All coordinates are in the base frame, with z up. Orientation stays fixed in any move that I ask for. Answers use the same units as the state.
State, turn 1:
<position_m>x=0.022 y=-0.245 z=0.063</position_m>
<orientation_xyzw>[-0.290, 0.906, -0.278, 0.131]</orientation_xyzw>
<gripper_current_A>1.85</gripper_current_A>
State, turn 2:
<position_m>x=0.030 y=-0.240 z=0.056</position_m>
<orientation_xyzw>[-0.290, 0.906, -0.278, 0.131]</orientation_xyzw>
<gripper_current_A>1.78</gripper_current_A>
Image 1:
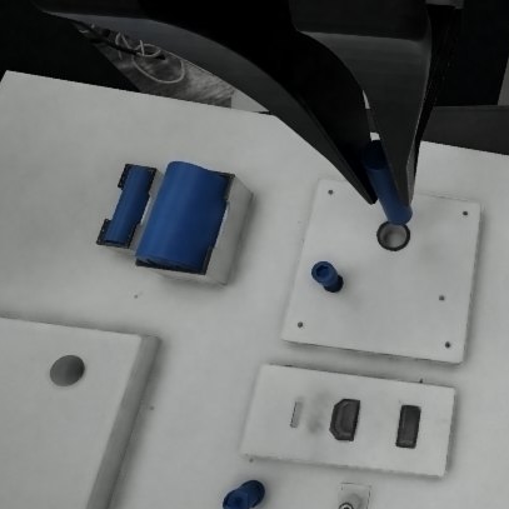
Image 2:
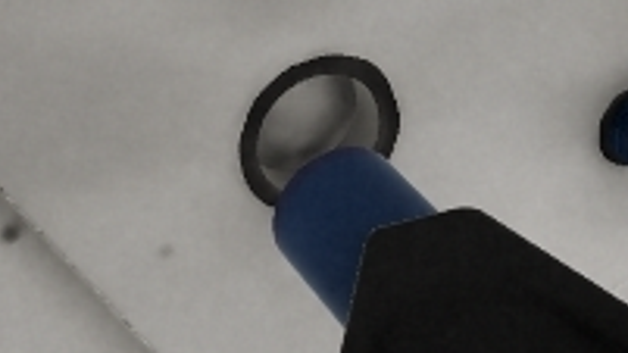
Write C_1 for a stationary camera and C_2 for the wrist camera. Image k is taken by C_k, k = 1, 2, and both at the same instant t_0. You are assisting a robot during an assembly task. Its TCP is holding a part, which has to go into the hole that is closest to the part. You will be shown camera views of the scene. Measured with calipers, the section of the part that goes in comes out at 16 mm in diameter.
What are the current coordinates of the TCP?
x=0.030 y=-0.240 z=0.056
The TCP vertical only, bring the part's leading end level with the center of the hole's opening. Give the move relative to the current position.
x=0.000 y=0.000 z=-0.020
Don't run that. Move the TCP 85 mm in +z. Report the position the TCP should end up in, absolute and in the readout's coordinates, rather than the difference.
x=0.030 y=-0.240 z=0.141
